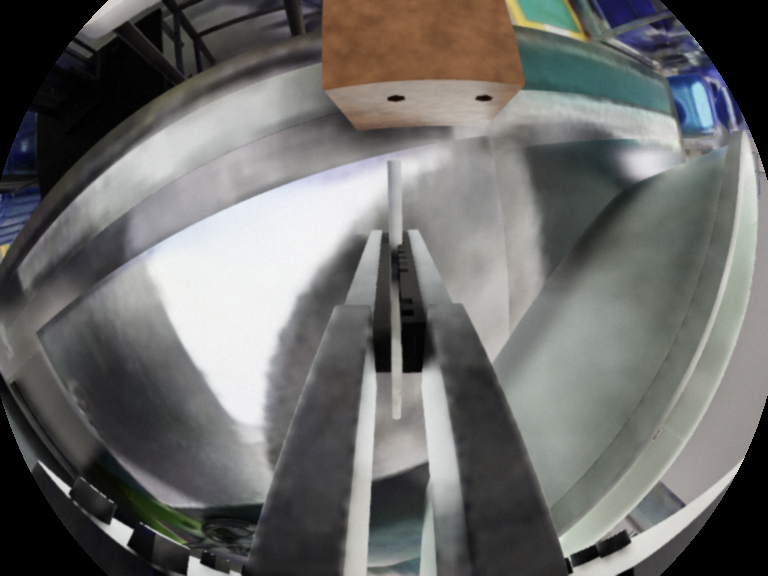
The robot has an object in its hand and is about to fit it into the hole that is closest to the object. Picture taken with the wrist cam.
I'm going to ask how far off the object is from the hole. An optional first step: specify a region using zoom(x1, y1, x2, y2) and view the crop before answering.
zoom(310, 10, 550, 250)
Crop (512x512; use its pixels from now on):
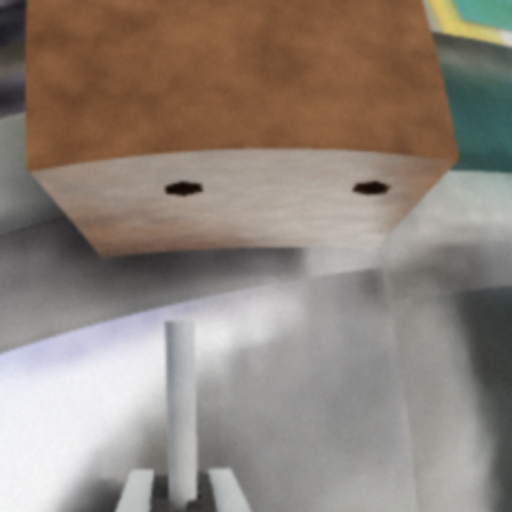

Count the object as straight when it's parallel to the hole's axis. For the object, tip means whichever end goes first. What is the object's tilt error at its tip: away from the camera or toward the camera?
The tip is off by 10° toward the camera.

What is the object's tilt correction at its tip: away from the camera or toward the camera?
The tip needs 10° away from the camera.

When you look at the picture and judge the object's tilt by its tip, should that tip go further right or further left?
The tip should go further left.

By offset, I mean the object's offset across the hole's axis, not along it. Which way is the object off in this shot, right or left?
It's off to the left.

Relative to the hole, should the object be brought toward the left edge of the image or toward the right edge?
It should be brought toward the right edge.

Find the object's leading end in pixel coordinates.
(179, 320)

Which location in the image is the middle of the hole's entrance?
(183, 188)

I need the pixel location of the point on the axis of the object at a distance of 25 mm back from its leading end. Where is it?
(183, 500)

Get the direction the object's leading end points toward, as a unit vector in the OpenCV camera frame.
[-0.03, -0.89, -0.45]

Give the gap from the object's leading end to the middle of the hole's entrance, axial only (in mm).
18 mm

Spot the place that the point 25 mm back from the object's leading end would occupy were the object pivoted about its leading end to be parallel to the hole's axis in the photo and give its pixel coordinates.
(189, 507)

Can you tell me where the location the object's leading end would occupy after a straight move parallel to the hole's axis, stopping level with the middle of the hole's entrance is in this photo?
(171, 194)
